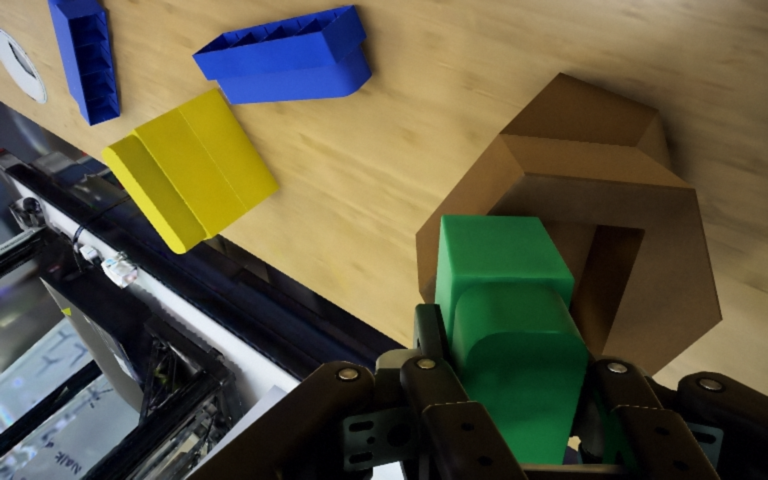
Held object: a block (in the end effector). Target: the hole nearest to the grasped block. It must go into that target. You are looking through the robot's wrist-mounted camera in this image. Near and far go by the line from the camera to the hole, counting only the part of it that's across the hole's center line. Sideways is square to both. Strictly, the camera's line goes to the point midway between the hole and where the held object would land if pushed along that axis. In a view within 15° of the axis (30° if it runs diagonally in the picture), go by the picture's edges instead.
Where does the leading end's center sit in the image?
(480, 298)

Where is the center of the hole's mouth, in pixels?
(572, 306)

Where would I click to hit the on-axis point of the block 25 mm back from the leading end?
(492, 344)

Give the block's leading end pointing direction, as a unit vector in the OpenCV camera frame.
[0.02, -0.45, 0.89]

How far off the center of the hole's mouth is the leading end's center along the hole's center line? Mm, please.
2.8 mm

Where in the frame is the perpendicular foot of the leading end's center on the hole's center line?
(574, 311)

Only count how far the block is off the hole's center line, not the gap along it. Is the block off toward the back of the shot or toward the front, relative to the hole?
Toward the front

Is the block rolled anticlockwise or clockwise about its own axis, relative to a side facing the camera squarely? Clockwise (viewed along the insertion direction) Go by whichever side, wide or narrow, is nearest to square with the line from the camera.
Clockwise

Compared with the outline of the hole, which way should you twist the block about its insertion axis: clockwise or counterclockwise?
Twist it clockwise.

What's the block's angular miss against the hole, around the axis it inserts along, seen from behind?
4 degrees counterclockwise

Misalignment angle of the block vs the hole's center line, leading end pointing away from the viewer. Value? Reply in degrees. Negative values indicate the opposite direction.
-1
